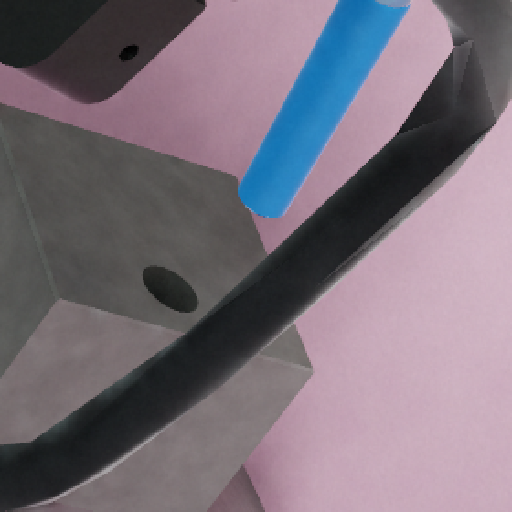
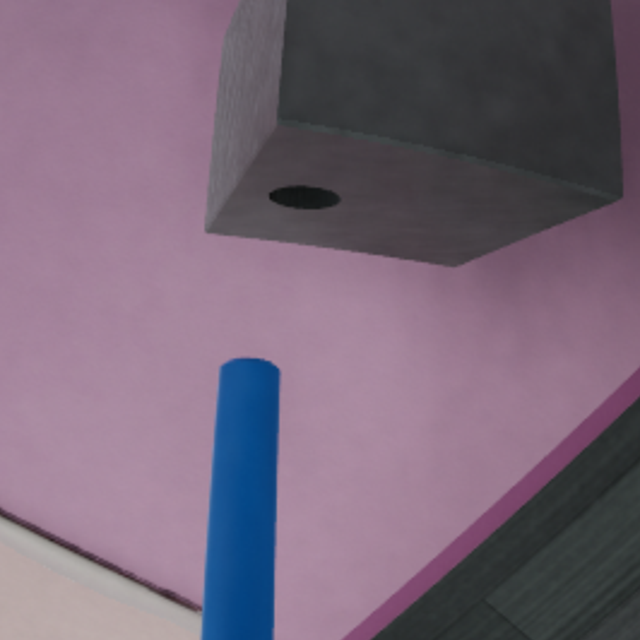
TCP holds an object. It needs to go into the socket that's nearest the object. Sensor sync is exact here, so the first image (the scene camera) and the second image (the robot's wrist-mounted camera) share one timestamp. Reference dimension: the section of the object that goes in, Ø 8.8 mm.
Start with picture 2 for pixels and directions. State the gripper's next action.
Tilt the object's rear end 9 deg away from the camera, pivoting on its leading end. Move the object 5.7 mm right and 2.3 mm away from the camera. Then push it straight in.
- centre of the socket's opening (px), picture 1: [170, 289]
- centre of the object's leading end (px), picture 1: [260, 202]
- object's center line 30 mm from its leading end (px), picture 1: [349, 47]
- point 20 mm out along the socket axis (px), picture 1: [241, 192]
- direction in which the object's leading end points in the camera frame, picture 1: [-0.42, 0.73, 0.54]
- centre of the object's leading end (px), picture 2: [250, 363]
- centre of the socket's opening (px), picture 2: [304, 198]
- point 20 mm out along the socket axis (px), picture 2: [295, 343]
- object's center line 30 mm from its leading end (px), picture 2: [238, 603]
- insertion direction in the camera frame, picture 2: [0.05, -1.00, -0.05]
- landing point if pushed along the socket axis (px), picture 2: [262, 190]
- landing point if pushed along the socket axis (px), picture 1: [176, 315]
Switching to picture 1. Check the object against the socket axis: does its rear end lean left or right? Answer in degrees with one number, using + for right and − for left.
-6
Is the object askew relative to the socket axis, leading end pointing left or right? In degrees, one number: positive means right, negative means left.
6
